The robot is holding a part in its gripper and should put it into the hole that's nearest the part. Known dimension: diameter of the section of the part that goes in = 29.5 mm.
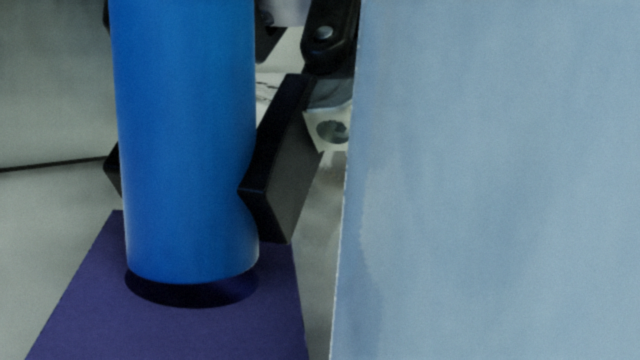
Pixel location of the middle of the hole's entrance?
(193, 277)
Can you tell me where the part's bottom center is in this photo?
(194, 259)
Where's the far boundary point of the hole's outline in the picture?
(194, 251)
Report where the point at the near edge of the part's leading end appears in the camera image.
(192, 285)
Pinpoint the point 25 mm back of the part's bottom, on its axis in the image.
(189, 152)
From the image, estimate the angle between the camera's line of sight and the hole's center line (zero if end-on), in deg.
65
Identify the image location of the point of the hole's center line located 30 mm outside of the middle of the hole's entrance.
(201, 152)
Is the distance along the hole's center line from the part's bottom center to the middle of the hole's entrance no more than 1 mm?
No
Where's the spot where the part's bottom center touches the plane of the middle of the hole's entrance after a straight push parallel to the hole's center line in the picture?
(192, 278)
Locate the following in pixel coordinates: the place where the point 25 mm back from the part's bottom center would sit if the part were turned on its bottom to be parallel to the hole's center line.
(201, 153)
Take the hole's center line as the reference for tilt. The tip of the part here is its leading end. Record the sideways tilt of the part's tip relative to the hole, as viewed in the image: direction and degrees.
Right, 5°
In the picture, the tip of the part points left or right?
right
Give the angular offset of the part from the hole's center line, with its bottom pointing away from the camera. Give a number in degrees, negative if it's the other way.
-2
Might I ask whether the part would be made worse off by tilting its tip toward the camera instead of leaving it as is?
Yes
